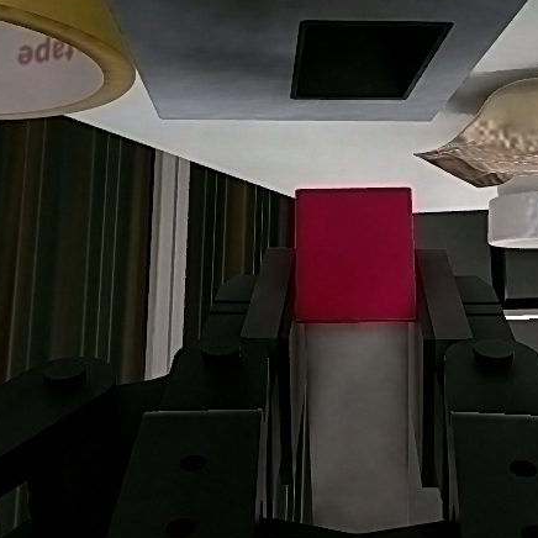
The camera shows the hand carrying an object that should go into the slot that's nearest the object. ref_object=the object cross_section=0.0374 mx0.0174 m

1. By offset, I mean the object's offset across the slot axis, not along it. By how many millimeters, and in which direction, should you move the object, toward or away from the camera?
10.2 mm toward the camera

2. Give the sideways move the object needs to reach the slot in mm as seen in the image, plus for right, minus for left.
+1.7 mm

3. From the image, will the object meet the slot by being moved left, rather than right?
No

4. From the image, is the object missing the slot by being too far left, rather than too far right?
Yes
